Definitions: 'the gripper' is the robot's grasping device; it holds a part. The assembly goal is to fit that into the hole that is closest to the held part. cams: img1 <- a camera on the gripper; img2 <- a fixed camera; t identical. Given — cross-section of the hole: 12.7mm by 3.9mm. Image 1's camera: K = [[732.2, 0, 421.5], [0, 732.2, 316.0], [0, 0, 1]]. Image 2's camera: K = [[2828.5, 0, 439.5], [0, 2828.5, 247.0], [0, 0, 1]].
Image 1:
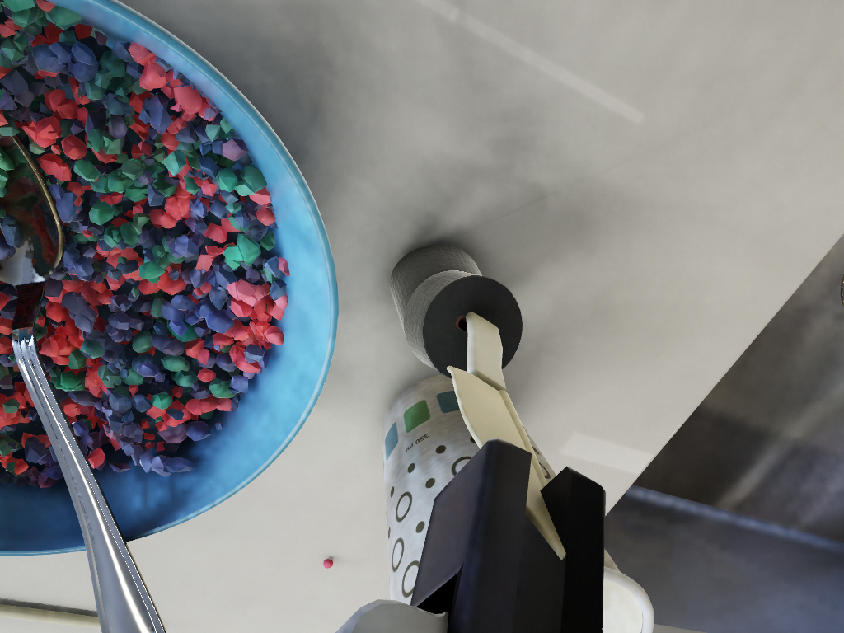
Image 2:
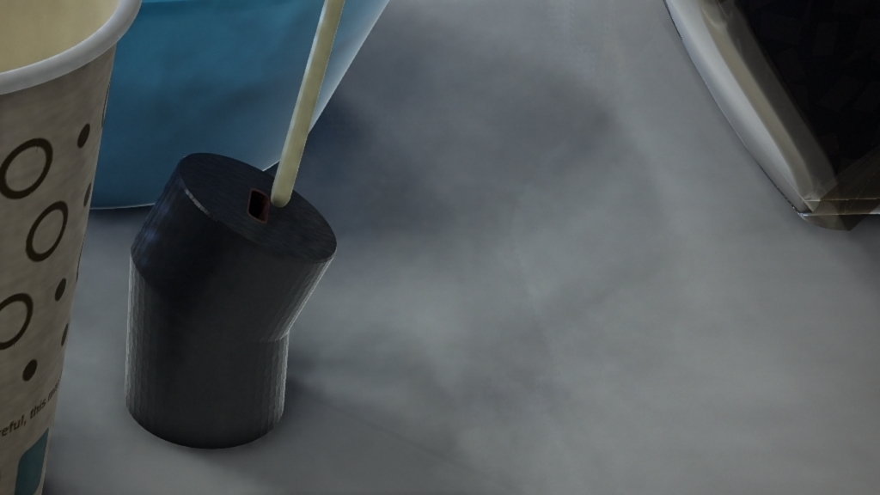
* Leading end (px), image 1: (481,322)
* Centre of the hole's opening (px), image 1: (474,329)
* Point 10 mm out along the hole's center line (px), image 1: (487,334)
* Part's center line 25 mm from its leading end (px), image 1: (486,338)
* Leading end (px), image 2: (277,206)
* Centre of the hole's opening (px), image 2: (258,205)
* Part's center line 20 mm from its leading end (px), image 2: (304,110)
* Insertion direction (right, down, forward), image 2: [-0.50, 0.79, 0.35]
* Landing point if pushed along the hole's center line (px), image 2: (273,213)
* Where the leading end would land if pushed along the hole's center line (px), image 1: (479,321)
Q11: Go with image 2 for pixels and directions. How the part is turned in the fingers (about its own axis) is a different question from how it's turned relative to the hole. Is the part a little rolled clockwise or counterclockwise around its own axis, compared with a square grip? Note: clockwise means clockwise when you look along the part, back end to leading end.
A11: Clockwise
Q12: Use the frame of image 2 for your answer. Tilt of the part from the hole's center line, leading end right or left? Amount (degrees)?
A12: 15° right
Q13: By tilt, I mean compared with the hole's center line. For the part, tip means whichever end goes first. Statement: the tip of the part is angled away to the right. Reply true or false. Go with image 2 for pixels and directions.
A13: true
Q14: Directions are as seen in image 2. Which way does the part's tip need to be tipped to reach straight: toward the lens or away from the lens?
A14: Away from the lens, by 16°.
